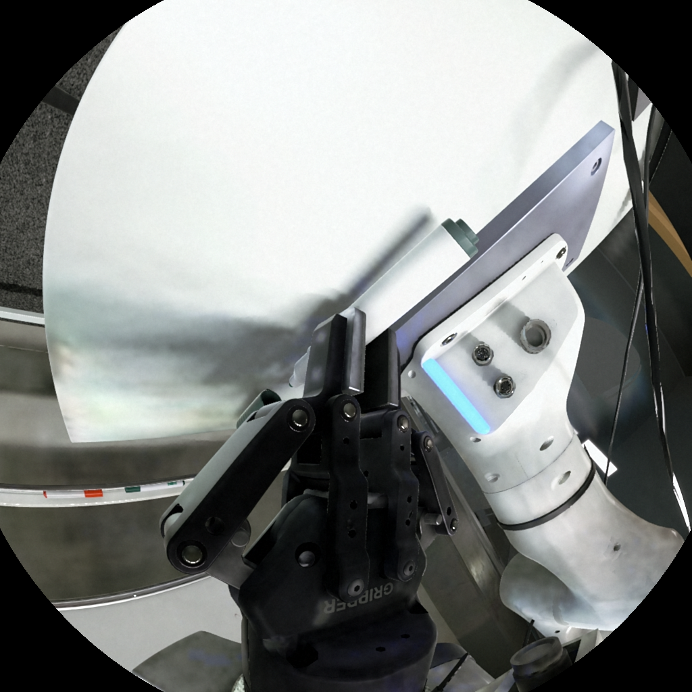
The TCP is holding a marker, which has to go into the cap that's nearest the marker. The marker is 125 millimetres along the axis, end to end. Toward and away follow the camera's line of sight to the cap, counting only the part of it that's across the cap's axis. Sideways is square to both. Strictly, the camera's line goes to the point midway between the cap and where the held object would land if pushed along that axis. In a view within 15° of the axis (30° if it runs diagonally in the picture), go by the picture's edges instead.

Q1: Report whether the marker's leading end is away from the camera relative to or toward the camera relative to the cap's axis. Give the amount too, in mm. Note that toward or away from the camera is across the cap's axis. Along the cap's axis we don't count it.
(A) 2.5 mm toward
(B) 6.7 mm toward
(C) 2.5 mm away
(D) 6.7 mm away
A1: A
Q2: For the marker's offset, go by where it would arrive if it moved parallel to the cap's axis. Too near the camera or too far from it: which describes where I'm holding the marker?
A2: Too near the camera.
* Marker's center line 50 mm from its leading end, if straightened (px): (345, 331)
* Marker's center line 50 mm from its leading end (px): (344, 338)
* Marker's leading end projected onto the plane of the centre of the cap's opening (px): (271, 404)
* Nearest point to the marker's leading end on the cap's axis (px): (290, 381)
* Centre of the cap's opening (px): (271, 400)
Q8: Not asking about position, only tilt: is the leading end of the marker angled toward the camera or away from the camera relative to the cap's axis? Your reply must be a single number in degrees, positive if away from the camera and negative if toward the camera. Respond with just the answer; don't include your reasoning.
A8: 6
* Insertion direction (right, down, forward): [-0.65, 0.62, 0.45]
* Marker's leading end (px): (290, 385)
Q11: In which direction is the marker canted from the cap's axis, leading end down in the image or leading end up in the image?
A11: Up
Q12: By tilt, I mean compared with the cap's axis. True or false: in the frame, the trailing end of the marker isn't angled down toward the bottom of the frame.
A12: False
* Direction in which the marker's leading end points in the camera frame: [-0.64, 0.55, 0.53]
